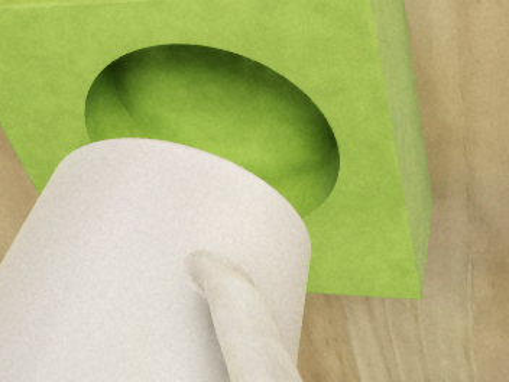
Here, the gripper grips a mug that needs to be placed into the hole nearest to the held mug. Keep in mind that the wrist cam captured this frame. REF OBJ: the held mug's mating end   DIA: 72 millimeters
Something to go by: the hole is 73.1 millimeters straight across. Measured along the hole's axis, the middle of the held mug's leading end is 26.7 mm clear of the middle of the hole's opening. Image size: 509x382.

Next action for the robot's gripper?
Swing the mug's back end 6° closer to the camera, pivoting on its leading end. Then guide it straight in.

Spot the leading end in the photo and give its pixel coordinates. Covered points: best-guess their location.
(180, 219)

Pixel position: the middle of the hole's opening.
(208, 145)

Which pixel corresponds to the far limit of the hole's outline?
(181, 218)

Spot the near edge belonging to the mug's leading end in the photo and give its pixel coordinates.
(207, 147)

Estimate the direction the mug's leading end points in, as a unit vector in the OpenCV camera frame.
[0.26, -0.75, 0.61]

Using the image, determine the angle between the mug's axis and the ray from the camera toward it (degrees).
60°

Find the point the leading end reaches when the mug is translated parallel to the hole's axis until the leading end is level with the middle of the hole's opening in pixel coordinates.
(207, 145)

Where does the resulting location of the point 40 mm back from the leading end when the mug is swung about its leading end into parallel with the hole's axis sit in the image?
(131, 354)
